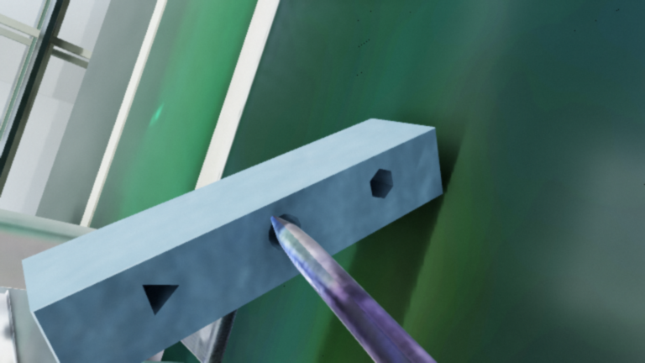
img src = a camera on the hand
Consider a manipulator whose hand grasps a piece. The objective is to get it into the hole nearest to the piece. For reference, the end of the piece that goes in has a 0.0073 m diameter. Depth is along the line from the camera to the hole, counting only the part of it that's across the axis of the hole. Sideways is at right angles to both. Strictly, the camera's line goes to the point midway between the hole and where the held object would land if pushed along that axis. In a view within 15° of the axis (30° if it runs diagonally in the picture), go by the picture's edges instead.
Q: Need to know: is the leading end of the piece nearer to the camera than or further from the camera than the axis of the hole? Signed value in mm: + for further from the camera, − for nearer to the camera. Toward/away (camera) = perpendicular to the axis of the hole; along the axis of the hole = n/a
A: -8.3
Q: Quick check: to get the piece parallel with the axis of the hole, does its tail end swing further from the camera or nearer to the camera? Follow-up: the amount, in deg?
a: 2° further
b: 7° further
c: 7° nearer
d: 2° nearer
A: a
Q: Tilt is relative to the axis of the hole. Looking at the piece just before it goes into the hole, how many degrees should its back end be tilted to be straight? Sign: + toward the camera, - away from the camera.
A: -2°
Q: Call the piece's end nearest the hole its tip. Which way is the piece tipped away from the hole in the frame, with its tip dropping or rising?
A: rising
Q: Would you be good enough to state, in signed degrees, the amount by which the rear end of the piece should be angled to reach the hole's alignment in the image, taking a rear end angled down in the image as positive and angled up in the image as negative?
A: -10°
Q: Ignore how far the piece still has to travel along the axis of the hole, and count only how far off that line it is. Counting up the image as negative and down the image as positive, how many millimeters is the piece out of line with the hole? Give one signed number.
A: -2.1 mm
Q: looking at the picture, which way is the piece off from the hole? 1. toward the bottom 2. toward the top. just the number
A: 2
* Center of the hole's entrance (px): [285, 232]
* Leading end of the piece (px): [273, 218]
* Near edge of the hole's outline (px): [271, 224]
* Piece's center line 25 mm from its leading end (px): [306, 254]
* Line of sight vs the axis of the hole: 35°
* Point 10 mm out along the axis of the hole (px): [301, 241]
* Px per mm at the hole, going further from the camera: 2.5
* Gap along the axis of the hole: 2.4 mm
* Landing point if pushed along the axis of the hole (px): [269, 216]
